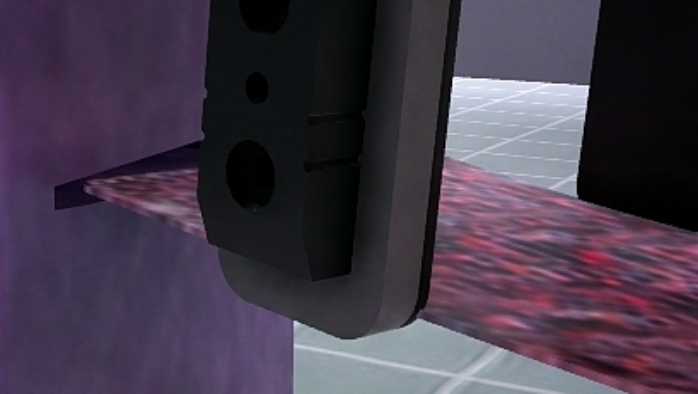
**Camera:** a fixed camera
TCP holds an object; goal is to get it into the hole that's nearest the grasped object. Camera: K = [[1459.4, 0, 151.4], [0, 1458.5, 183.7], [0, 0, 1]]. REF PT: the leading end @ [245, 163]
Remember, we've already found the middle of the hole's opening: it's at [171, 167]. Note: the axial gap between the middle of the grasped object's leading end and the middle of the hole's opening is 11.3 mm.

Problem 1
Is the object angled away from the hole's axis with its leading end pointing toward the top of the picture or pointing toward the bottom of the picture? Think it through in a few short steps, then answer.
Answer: Leading end at [245, 163]
50 mm back along its center line: [563, 267]
If it were straight, that would be at [635, 197]
The difference has a component of 73.6 px toward the bottom of the picture
At about 8.9 px/mm, that's 73.6 / 8.9 = 8.3 mm
Its back end leans asin(8.3 / 50) = 10° that way, so its leading end points toward the top of the picture
Answer: up
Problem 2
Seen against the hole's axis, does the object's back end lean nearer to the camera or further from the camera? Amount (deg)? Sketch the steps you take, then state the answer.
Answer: If it were straight, the object would be seen about 66° from end-on
It's seen about 46° from end-on
Its back end leans 66 - 46 = 20° nearer to the camera, so its leading end points further from the camera
Answer: nearer, 20 degrees
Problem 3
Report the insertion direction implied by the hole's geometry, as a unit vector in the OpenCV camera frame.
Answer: [-0.88, -0.09, 0.46]
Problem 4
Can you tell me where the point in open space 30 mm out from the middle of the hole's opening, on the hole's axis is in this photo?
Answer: [381, 187]
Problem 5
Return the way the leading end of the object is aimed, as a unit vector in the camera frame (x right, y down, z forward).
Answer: [-0.64, -0.23, 0.73]
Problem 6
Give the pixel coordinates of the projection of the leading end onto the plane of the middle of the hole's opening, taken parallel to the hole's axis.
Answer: [169, 156]
